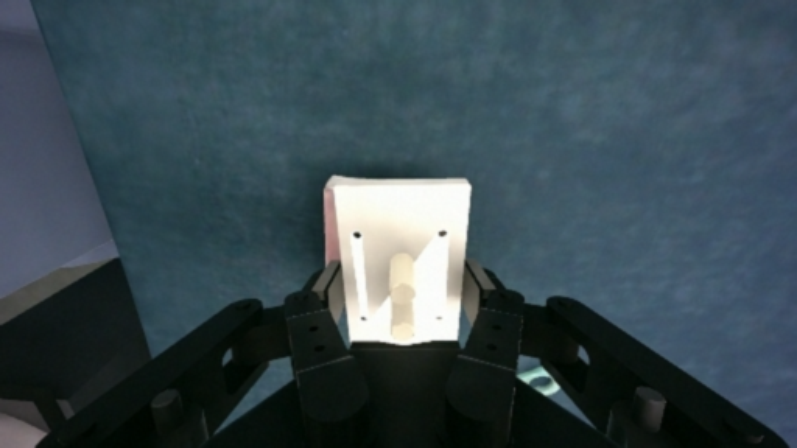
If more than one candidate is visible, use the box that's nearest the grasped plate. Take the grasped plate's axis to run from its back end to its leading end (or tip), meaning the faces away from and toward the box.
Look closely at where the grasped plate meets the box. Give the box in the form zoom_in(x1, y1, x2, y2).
zoom_in(300, 110, 570, 380)
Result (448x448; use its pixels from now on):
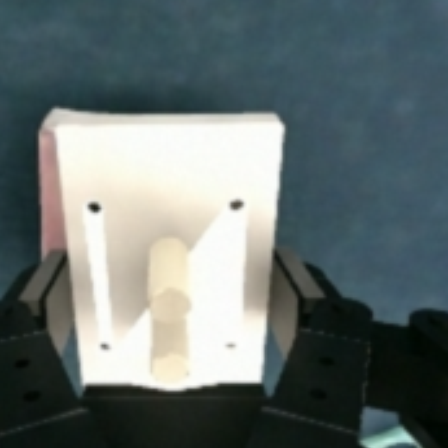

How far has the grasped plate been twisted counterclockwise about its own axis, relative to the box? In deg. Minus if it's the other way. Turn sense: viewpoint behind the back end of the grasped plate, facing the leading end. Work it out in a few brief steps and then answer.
Across its leading end, its midline runs from (76, 267) to (264, 265)
Matched to the box, that would run from (76, 259) to (262, 272)
So it's rolled about 6° counterclockwise
Final answer: 6

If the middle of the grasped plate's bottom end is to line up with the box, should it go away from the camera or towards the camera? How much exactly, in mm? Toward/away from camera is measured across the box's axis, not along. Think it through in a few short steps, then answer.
Leading end at (170, 266), box at (118, 241)
Gap along the axis ≈ 11.1 mm
Pushed straight on, it lands at (170, 247)
Its miss has a component of 2.1 px away from the camera
Scale that way ≈ 2.56 px/mm
Offset = 2.1 / 2.56 = 0.8 mm
Final answer: 0.8 mm towards

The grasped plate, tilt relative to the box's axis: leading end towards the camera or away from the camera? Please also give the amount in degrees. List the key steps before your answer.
Leading end at (170, 266)
30 mm back along its center line: (171, 329)
If it were straight, that would be at (170, 330)
The difference has a component of 1.2 px towards the camera
At about 3.04 px/mm, that's 1.2 / 3.04 = 0.4 mm
Its back end leans asin(0.4 / 30) = 1° that way, so its leading end points away from the camera
Final answer: 1° away
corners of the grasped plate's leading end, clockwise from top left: (61, 115), (276, 112), (254, 382), (88, 384)
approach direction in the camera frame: [0.01, -0.42, 0.91]
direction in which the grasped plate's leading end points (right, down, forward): [0.00, -0.41, 0.91]
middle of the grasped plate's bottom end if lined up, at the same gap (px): (115, 259)
